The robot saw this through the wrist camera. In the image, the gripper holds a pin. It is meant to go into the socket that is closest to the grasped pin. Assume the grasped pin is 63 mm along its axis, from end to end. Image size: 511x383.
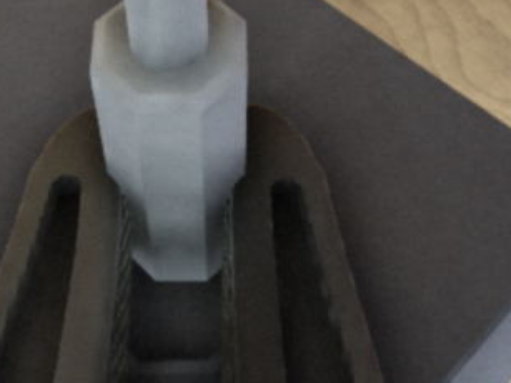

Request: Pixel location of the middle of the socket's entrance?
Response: (175, 278)
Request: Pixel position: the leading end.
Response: (183, 228)
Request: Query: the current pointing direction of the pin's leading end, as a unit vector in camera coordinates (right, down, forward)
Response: [0.03, 0.63, 0.77]
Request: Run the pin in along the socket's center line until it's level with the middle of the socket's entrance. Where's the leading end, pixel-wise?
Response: (190, 250)
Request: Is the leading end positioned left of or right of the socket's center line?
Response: right
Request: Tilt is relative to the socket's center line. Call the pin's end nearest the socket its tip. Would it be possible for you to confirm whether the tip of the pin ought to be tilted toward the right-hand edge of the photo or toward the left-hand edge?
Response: It ought to be tilted toward the right-hand edge.
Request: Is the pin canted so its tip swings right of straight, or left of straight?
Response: Left
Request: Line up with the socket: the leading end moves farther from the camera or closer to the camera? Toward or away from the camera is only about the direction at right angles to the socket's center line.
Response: closer
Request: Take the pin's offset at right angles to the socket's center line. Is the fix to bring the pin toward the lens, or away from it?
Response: Toward the lens, 2 mm.
